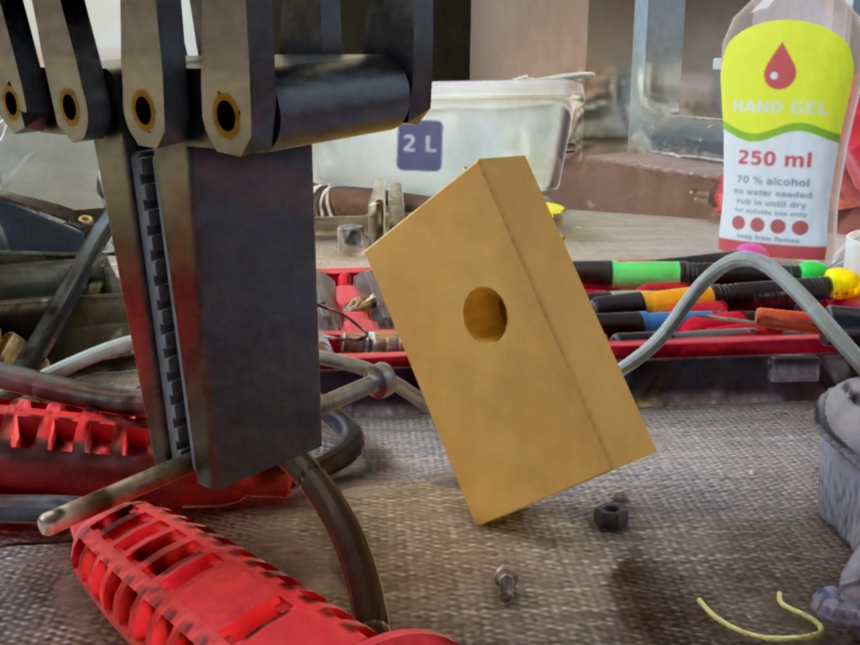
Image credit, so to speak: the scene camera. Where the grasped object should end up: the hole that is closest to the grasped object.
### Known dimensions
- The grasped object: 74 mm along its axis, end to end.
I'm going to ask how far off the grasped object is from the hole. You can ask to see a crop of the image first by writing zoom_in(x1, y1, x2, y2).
zoom_in(280, 200, 560, 480)
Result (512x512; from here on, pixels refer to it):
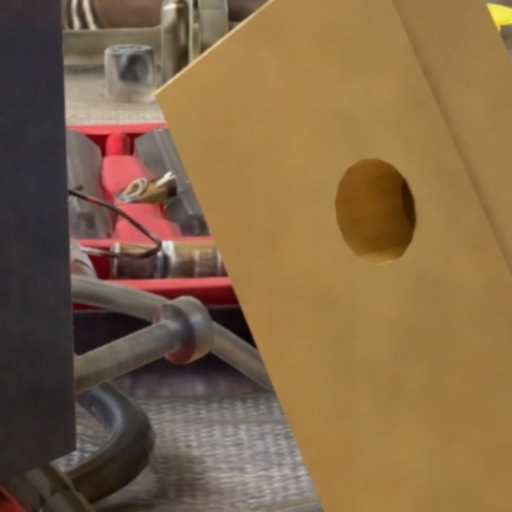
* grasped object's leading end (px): (198, 323)
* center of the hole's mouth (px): (374, 210)
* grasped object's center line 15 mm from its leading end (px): (92, 368)
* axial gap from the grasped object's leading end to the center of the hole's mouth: 27.1 mm
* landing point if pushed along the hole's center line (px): (369, 280)
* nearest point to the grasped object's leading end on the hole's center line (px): (201, 248)

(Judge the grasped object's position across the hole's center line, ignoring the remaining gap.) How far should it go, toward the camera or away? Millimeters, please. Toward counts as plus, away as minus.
+3.3 mm

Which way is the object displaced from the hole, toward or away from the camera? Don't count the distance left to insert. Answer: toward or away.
away

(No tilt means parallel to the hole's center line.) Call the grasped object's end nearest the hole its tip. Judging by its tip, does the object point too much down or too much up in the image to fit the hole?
up

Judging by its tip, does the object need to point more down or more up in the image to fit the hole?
down
